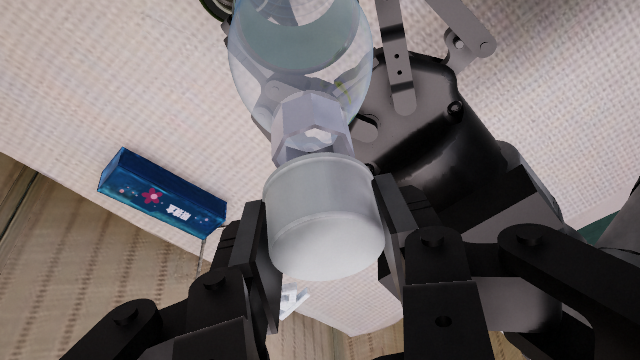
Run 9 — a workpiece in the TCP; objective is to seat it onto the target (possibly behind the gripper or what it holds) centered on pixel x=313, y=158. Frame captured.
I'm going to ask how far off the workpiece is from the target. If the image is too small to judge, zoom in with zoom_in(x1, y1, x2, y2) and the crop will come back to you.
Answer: zoom_in(200, 80, 440, 320)
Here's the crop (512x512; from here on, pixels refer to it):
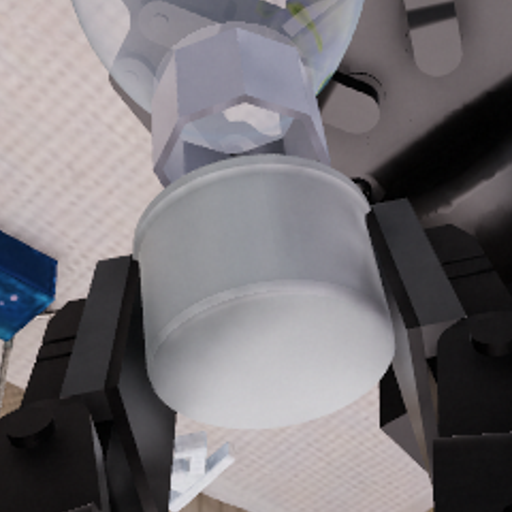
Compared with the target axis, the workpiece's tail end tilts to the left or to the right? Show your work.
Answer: Leading end at (253, 239)
20 mm back along its center line: (272, 357)
If it were straight, that would be at (267, 350)
The difference has a component of 4.2 px to the right
At about 7.84 px/mm, that's 4.2 / 7.84 = 0.5 mm
Its tail end leans asin(0.5 / 20) = 1° that way, so its leading end points to the left
=> Right
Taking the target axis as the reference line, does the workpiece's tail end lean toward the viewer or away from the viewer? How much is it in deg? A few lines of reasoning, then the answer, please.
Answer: If it were straight, the workpiece would be seen about 45° from end-on
It's seen about 50° from end-on
Its tail end leans 50 - 45 = 5° away from the viewer, so its leading end points toward the viewer
=> Away, 5 degrees
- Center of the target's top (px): (242, 167)
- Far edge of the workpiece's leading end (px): (261, 311)
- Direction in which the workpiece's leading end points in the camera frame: [-0.12, -0.73, 0.67]
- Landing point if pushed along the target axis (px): (245, 170)
